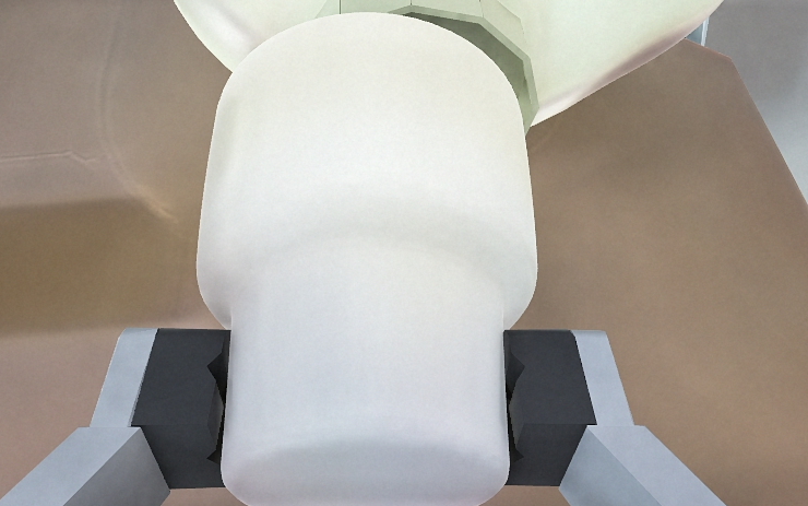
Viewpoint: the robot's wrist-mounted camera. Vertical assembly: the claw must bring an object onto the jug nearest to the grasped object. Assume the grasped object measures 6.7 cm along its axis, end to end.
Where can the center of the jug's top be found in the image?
[414, 116]
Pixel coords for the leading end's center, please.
[370, 139]
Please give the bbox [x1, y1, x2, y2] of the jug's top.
[290, 6, 540, 197]
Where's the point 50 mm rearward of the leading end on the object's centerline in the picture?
[367, 374]
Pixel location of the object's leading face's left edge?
[222, 145]
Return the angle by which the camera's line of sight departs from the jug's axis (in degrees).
42°
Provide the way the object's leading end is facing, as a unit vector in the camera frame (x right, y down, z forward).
[-0.02, -0.81, 0.59]
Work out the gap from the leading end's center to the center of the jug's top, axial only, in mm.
10.0 mm
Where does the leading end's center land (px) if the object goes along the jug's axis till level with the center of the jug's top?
[369, 104]
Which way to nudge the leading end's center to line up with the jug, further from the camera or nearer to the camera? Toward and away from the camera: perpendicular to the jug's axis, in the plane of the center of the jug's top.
further
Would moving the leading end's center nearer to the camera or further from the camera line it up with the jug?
further
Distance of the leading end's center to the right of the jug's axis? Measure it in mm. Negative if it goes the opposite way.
-9.0
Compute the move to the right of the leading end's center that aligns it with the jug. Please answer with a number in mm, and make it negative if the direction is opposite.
9.0
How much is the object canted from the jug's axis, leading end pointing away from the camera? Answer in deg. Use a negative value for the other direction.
0
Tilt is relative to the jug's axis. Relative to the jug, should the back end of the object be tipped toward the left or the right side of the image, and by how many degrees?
Toward the right side, 2 degrees
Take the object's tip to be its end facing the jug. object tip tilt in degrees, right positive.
2
